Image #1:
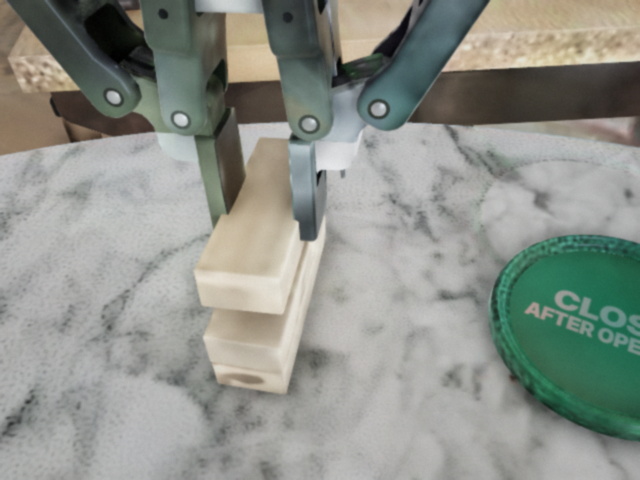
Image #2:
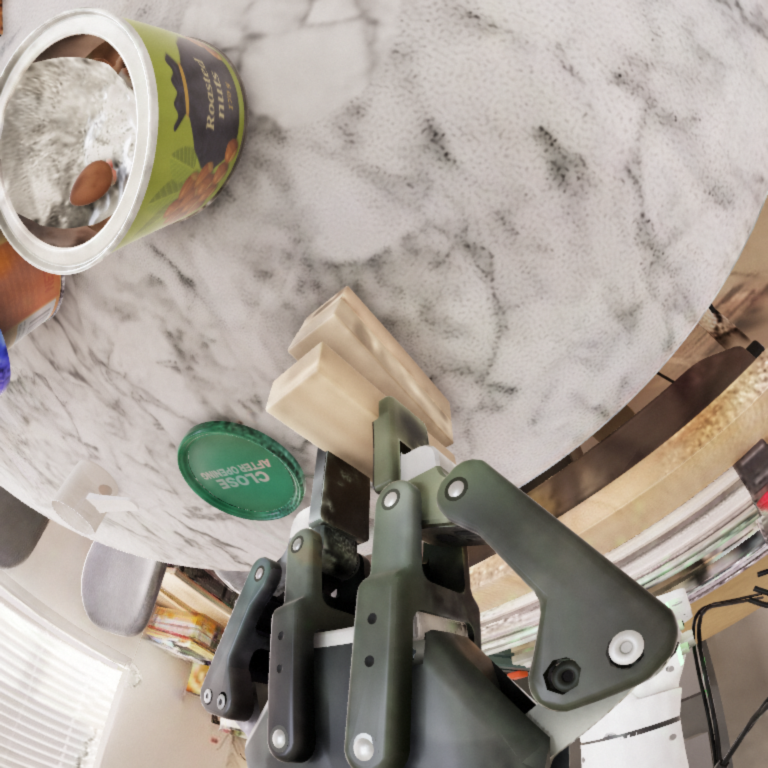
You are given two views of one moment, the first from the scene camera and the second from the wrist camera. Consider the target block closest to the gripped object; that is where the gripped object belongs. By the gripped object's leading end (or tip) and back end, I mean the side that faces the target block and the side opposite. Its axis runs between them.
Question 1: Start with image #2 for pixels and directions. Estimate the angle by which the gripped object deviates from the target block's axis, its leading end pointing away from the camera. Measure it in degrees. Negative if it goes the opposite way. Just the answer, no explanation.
-4
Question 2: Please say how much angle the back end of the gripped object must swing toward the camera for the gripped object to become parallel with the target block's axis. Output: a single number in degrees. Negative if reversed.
4
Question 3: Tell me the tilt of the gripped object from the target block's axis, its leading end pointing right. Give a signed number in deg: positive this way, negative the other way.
-6
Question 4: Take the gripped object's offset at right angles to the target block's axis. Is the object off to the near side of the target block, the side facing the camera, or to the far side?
far
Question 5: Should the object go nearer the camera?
Yes
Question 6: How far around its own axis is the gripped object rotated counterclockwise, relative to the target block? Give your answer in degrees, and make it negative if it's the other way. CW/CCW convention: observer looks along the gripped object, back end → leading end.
1
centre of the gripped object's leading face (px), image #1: (271, 231)
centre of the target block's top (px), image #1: (270, 254)
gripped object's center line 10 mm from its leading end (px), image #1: (269, 207)
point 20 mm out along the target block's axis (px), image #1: (264, 214)
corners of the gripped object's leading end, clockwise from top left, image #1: (262, 169), (325, 173), (283, 316), (200, 307)
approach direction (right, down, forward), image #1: [0.02, 0.68, 0.73]
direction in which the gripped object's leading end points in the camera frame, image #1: [0.03, 0.77, 0.64]
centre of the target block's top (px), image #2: (375, 401)
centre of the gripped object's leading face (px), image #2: (372, 422)
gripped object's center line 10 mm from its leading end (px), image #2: (372, 442)
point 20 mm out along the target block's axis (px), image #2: (370, 435)
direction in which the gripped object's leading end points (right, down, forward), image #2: [-0.04, -0.64, 0.77]
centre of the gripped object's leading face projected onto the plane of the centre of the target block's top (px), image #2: (375, 404)
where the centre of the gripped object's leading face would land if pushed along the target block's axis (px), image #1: (274, 252)
